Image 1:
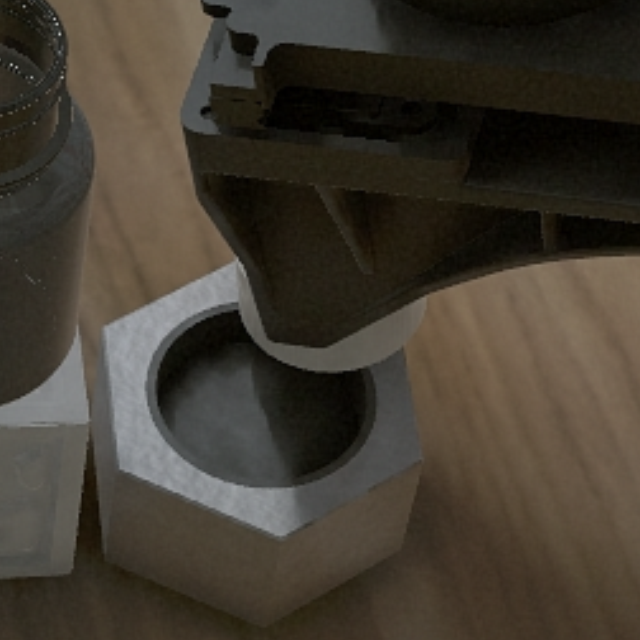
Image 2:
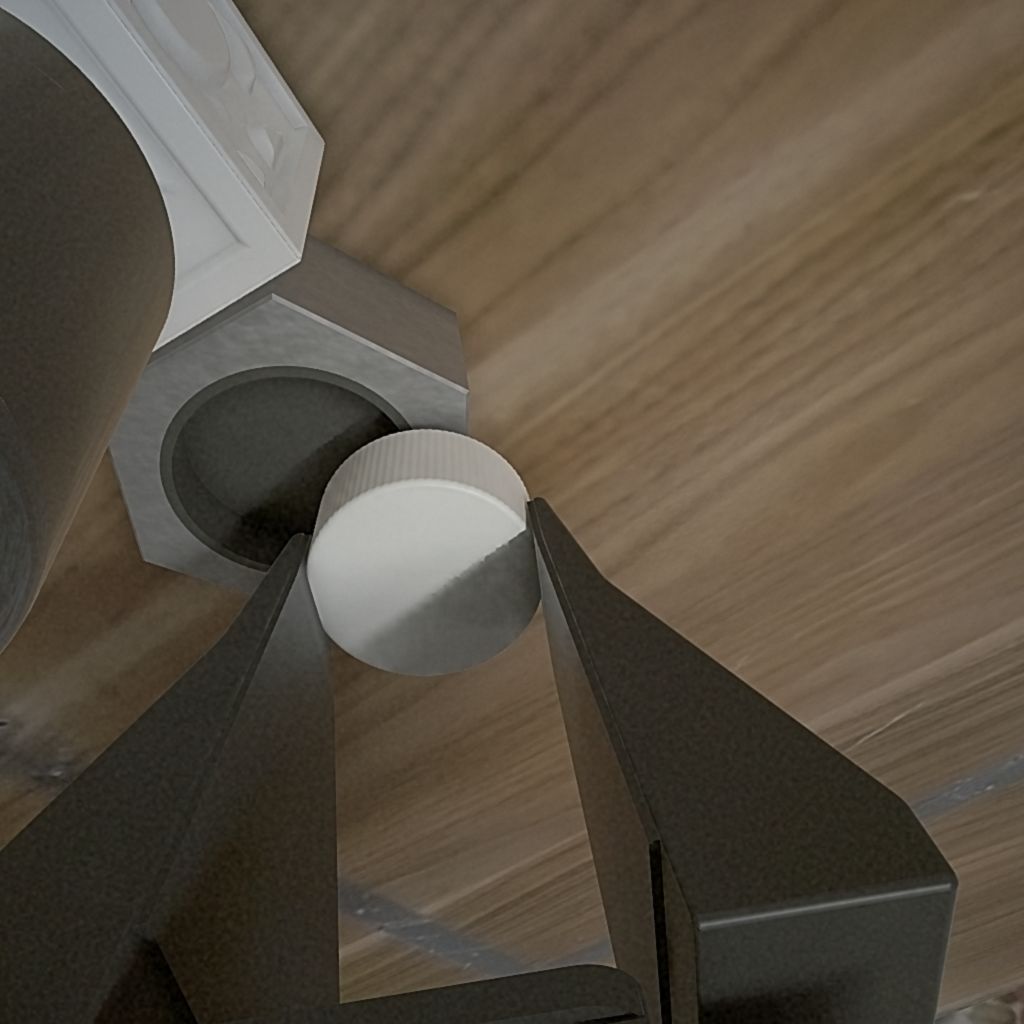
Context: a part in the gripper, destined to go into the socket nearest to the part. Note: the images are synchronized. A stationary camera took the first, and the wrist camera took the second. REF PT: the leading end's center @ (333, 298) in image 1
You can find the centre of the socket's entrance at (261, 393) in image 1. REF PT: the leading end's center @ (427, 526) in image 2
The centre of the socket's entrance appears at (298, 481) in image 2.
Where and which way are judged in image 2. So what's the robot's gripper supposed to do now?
Tilt the part's back end 4° to the right and 9° away from the viewer, pivoting on its leading end. Move the part 23 mm to the left and 3 mm toward the viewer. Then guide it straight in.
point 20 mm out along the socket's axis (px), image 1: (273, 331)
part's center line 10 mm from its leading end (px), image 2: (426, 557)
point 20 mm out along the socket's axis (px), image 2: (287, 557)
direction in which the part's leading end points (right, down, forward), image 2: [-0.08, -0.49, 0.87]
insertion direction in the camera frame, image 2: [-0.13, -0.62, 0.77]
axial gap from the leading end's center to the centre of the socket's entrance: 8 mm
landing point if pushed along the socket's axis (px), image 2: (425, 498)
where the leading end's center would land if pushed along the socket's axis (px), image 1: (328, 322)
